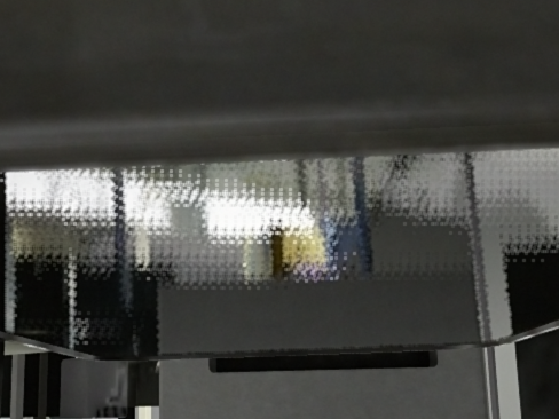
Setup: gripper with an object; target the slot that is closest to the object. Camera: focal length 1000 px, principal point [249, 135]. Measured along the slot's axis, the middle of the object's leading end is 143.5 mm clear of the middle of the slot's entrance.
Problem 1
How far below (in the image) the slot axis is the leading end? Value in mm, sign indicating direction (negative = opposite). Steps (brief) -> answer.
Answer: Leading end at [294, 326], slot at [322, 349]
Gap along the axis ≈ 143.5 mm
Pushed straight in, it lands at [305, 364]
Its miss has a component of 14.2 px down in the image
Scale that way ≈ 3.36 px/mm
Offset = 14.2 / 3.36 = 4.2 mm
So: 4.2
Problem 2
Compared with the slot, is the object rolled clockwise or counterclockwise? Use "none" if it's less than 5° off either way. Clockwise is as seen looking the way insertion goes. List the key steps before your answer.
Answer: Across its leading end, its midline runs from [122, 332] to [468, 320]
Matched to the slot, that would run from [122, 331] to [468, 321]
So it's rolled about 1° counterclockwise
So: none
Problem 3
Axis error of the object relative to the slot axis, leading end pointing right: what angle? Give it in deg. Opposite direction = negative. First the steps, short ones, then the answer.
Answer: Leading end at [294, 326]
50 mm back along its center line: [290, 292]
If it were straight, that would be at [284, 292]
The difference has a component of 6.5 px right
At about 8.48 px/mm, that's 6.5 / 8.48 = 0.8 mm
Its tail end leans asin(0.8 / 50) = 1° that way, so its leading end points left
So: -1
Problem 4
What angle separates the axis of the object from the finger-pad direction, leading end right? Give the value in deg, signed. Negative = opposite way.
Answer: 0
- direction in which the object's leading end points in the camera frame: [0.05, 0.27, 0.96]
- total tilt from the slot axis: 1°
